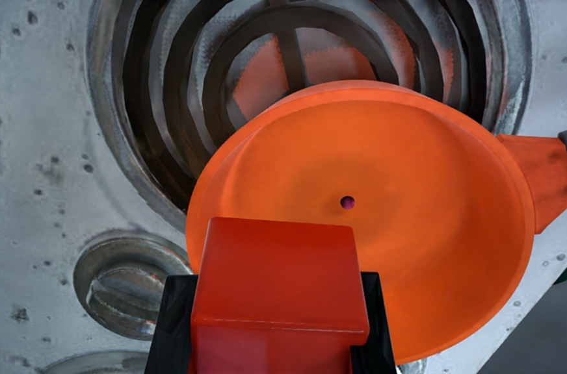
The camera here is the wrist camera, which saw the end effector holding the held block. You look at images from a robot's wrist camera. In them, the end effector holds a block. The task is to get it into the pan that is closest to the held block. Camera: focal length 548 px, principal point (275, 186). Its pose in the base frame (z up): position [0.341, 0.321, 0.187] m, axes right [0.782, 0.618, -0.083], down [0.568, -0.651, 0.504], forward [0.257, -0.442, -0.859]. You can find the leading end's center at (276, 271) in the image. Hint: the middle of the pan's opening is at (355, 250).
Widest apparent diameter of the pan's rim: 327 px
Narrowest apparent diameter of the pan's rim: 261 px
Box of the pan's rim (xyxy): [196, 100, 523, 362]
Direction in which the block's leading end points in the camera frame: [0.02, -0.55, 0.83]
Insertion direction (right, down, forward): [0.08, -0.50, 0.86]
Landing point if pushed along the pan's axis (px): (283, 215)
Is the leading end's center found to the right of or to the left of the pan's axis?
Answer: Left
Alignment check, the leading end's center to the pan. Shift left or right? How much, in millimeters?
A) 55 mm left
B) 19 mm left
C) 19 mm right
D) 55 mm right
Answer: C
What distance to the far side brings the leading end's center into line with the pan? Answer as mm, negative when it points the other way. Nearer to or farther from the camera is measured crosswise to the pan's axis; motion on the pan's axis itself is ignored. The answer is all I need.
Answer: 11
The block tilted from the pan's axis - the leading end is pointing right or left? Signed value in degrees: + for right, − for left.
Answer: -3.8
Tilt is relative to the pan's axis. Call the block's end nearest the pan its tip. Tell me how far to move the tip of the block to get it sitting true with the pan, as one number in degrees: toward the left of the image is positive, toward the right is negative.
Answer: -3.8°
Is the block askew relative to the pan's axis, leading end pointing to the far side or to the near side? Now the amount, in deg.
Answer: 3.3° to the near side
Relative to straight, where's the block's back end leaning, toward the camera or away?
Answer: It's leaning away from the camera.
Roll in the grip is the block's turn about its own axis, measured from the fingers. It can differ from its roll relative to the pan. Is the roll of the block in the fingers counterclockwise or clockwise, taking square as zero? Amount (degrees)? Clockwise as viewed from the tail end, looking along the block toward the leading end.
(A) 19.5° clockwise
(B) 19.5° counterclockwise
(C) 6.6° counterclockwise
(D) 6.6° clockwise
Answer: D
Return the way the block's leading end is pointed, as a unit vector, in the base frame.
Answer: [-0.09, 0.00, -1.00]
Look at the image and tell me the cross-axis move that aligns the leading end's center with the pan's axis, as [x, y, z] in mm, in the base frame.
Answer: [21.2, 3.9, 0.0]
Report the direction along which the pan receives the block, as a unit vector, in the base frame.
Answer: [0.00, 0.00, -1.00]
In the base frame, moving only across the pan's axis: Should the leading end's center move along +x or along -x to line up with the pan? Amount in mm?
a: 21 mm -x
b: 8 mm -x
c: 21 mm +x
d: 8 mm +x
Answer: c
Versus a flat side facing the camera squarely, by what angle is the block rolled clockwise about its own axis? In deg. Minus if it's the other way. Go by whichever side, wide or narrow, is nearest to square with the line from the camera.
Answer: 3.6
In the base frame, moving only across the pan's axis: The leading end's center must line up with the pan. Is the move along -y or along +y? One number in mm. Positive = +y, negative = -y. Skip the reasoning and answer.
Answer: 4
